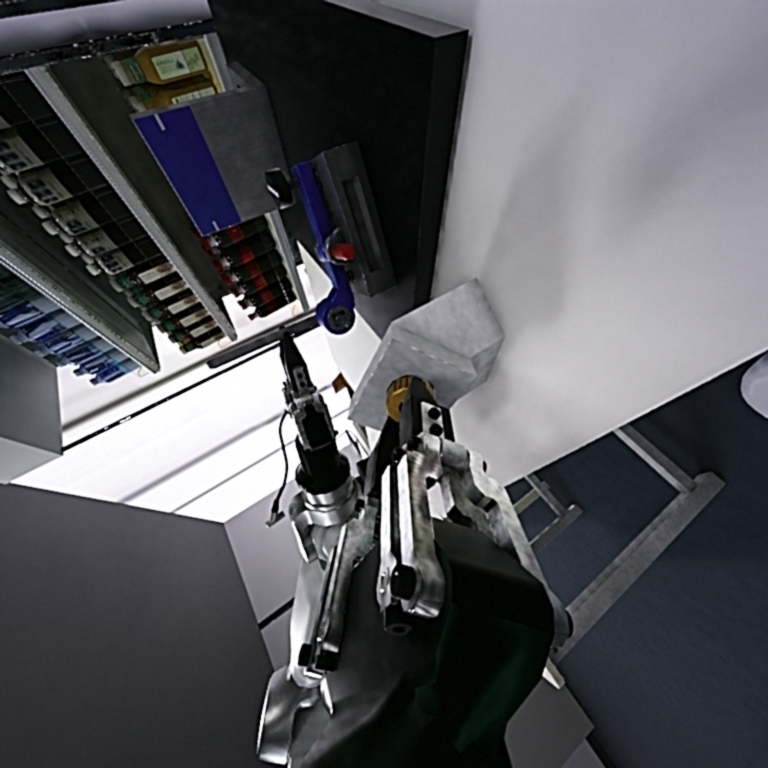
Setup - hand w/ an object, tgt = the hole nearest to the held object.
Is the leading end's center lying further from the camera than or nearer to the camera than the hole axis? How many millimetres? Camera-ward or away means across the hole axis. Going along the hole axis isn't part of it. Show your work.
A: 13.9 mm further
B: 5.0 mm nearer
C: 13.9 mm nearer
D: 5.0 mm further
Leading end at (410, 395), hole at (410, 395)
Gap along the axis ≈ 18.4 mm
Pushed straight in, it lands at (409, 378)
Its miss has a component of 16.5 px nearer to the camera
Scale that way ≈ 1.19 px/mm
Offset = 16.5 / 1.19 = 13.9 mm
Answer: C
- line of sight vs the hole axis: 38°
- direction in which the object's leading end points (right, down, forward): [0.08, -0.58, 0.81]
